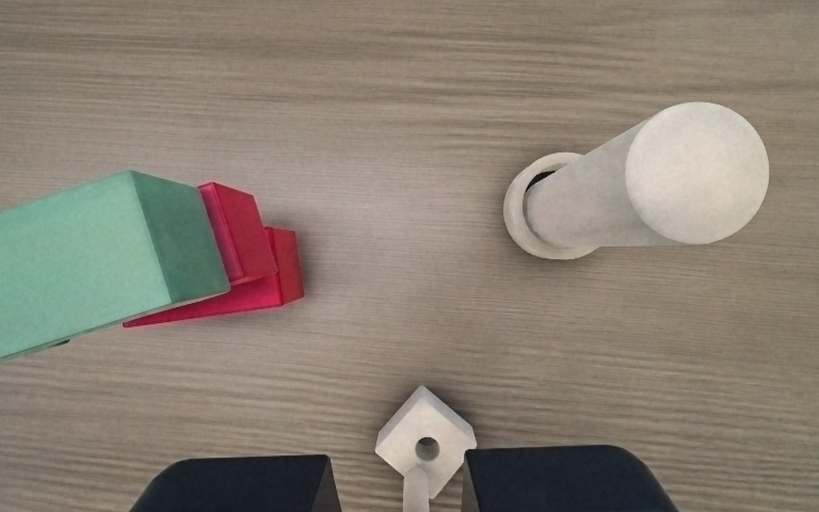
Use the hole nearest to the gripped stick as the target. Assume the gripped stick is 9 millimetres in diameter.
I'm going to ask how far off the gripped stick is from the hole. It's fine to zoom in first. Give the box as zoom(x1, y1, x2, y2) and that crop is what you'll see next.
zoom(370, 382, 500, 512)
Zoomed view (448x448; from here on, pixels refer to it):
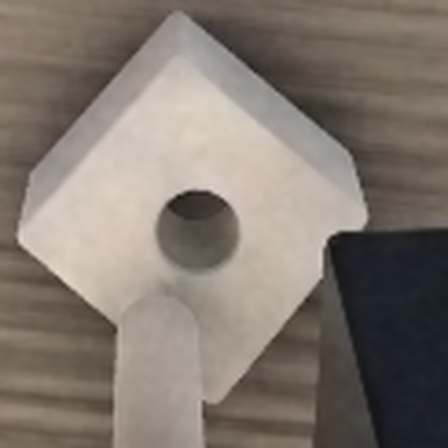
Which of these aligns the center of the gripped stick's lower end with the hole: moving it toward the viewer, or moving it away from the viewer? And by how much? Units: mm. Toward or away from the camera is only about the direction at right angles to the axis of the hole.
toward, 9.4 mm
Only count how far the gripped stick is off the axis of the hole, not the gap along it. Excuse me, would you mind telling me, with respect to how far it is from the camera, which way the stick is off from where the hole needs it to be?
Too far from the camera
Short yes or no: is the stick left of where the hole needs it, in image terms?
Yes
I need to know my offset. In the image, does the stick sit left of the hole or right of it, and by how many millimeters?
Left of it, 4.7 mm
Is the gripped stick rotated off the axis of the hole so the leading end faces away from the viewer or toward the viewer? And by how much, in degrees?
toward, 5°
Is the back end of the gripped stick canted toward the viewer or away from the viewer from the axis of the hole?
away
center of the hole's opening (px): [197, 233]
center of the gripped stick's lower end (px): [157, 330]
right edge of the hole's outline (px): [239, 233]
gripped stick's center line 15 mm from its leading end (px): [158, 424]
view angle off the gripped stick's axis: 34°
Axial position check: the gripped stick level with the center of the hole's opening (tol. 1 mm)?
no
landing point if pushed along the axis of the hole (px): [157, 315]
